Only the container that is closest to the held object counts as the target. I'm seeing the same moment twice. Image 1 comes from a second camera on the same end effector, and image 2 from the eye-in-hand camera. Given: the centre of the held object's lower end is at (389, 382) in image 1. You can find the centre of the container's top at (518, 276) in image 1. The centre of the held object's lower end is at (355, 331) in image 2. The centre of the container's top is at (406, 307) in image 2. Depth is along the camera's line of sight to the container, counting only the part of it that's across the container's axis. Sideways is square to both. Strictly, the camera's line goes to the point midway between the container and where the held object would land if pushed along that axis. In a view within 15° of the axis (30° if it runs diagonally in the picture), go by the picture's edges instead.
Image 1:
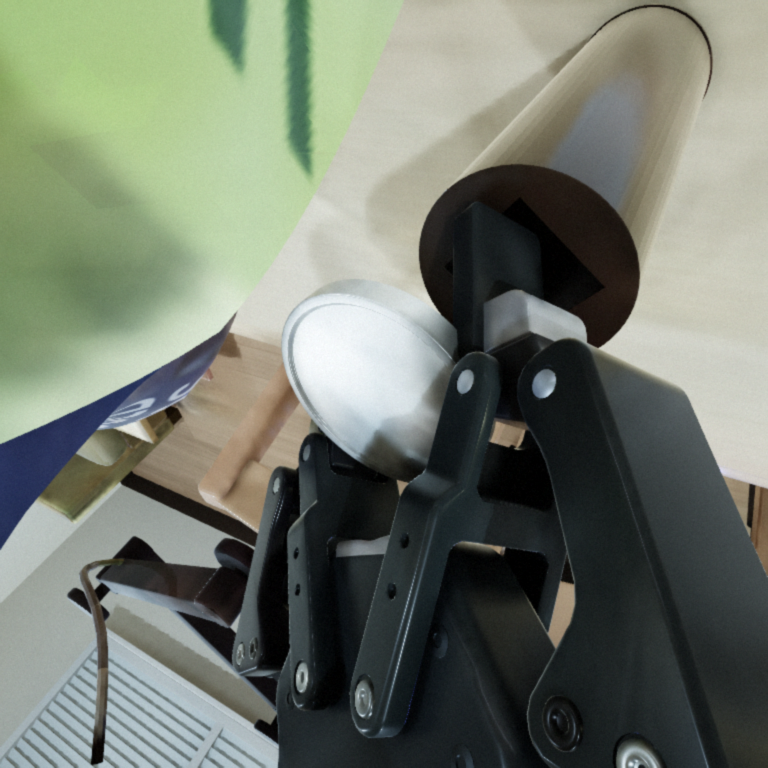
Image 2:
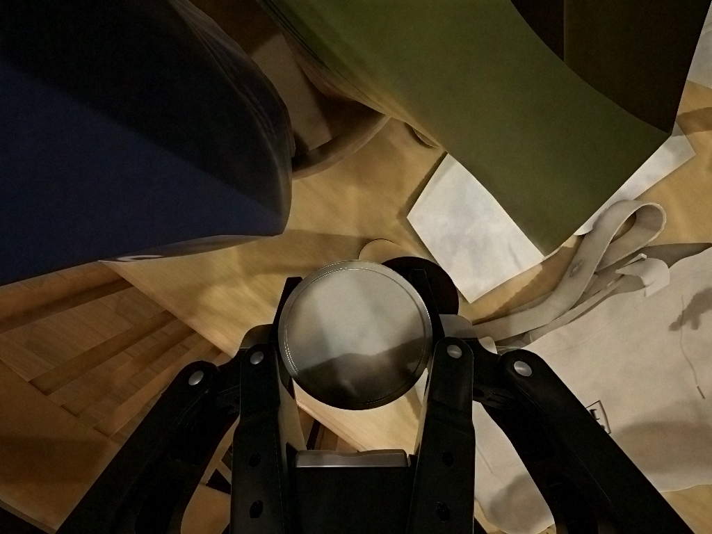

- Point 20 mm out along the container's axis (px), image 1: (490, 322)
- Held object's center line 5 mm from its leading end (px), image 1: (378, 394)
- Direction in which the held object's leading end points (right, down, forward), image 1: [0.53, -0.59, 0.62]
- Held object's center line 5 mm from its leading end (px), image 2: (354, 336)
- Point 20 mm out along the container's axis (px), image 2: (415, 323)
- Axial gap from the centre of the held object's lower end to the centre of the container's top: 31.2 mm
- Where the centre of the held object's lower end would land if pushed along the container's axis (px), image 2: (356, 304)
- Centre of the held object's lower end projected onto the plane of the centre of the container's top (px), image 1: (440, 311)
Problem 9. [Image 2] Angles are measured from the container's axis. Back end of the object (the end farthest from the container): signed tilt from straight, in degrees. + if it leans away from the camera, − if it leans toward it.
-4.4°
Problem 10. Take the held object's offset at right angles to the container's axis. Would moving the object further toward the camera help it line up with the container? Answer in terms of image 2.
No
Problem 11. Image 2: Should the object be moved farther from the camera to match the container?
Yes
